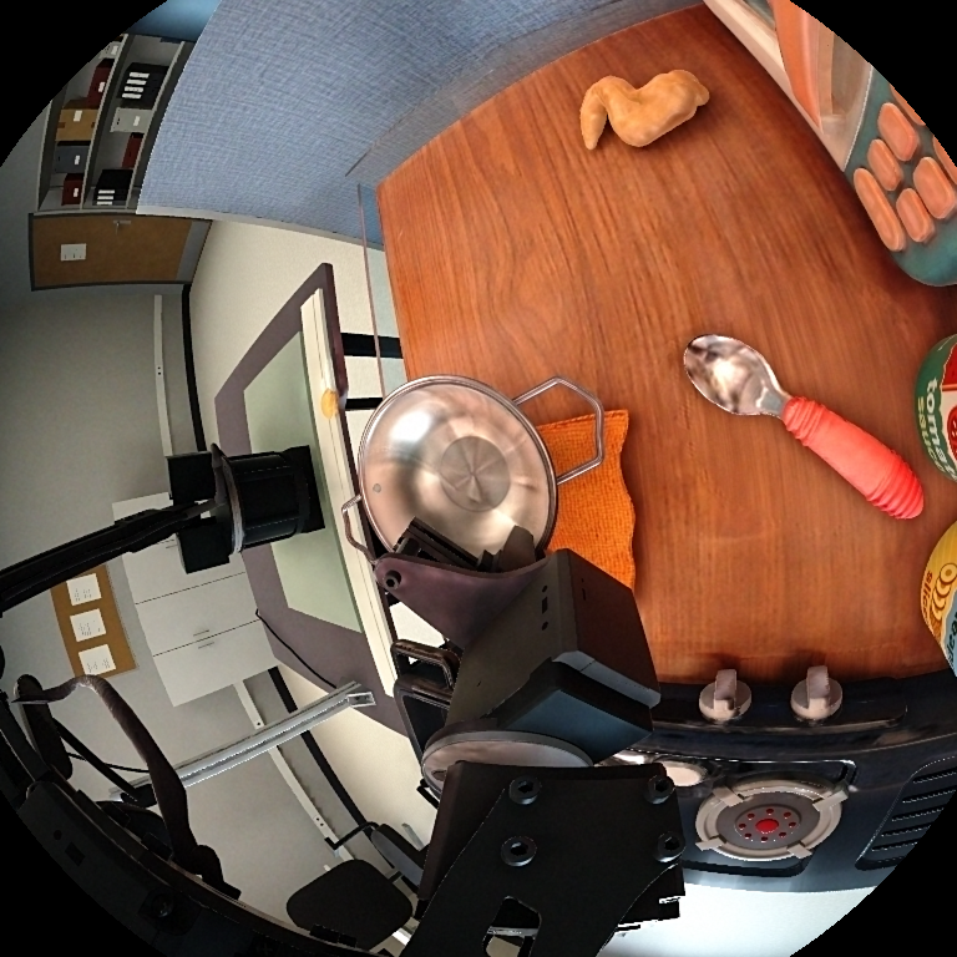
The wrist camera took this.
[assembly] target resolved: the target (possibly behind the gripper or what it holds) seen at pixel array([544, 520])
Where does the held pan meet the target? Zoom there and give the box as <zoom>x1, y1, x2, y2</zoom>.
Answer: <zoom>320, 210, 800, 690</zoom>
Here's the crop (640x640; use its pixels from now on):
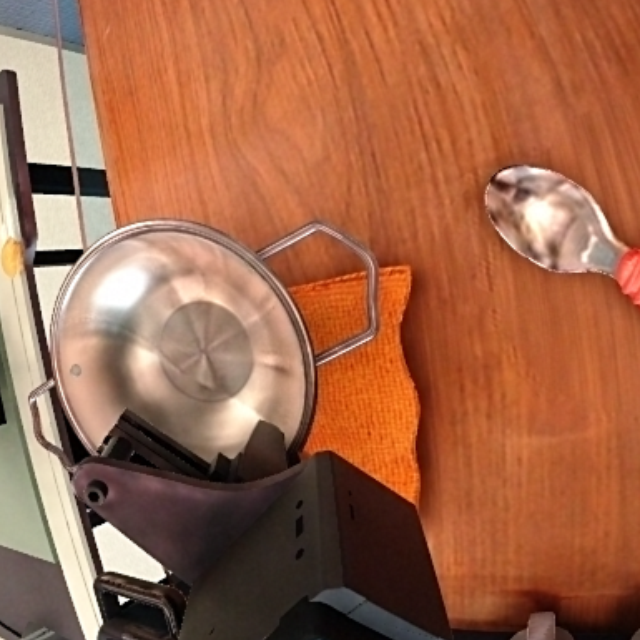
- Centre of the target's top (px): (299, 413)
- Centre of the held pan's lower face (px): (206, 352)
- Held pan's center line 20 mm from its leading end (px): (180, 366)
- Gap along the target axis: 33 mm
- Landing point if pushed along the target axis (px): (255, 340)
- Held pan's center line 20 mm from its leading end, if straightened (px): (169, 361)

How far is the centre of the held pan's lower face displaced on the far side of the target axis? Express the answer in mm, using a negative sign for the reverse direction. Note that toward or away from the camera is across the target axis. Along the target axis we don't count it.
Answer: +8

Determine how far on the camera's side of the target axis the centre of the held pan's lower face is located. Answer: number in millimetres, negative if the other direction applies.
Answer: -8

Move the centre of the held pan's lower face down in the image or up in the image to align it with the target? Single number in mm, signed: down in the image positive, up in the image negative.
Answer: +35

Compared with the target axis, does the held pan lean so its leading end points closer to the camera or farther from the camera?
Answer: Farther

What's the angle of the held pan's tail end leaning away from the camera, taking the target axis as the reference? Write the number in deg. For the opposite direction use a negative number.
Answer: -10.4
